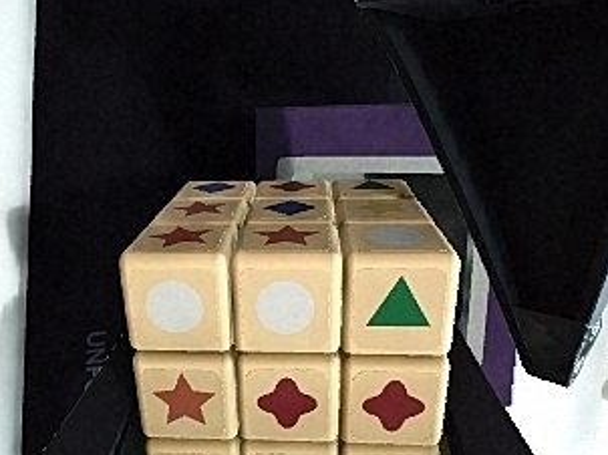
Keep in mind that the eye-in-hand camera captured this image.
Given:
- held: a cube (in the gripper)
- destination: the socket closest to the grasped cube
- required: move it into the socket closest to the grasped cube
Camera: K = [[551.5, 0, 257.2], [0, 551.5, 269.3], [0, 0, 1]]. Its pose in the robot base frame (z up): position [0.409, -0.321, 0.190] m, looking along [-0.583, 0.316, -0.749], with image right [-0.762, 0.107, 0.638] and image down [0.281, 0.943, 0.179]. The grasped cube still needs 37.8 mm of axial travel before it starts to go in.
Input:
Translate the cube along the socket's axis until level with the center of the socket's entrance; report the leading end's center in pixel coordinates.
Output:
(320, 253)
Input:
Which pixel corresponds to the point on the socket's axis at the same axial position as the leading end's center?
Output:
(363, 292)
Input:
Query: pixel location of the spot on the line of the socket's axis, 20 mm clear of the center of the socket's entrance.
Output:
(371, 277)
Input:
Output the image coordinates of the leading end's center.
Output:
(294, 279)
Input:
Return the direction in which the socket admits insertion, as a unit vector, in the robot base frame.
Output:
[-0.83, 0.12, -0.54]
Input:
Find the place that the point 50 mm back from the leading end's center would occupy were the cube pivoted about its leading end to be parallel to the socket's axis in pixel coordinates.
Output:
(233, 340)
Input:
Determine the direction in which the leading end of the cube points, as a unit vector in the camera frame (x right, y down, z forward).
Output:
[0.09, -0.38, 0.92]
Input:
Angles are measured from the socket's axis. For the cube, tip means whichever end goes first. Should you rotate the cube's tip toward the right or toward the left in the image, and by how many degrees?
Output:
Toward the right, 12°
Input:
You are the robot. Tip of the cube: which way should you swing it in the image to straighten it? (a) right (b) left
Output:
a
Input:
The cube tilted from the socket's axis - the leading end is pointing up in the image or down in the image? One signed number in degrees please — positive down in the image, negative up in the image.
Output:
-9
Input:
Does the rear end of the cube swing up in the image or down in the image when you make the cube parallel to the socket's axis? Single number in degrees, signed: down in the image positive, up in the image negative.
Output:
-9
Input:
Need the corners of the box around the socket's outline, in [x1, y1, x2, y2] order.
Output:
[291, 172, 480, 355]
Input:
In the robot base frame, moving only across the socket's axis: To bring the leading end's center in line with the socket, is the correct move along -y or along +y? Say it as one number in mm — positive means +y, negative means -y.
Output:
4
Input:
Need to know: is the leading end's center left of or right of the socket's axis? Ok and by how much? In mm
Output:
Left, 19 mm
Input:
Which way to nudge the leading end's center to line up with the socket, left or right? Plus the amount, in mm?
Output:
Right, 19 mm
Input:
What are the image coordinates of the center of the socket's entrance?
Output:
(377, 263)
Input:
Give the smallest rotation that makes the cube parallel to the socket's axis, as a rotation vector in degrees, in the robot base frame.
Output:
[6, 12, -7]
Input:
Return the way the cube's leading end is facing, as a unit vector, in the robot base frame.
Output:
[-0.71, -0.06, -0.70]
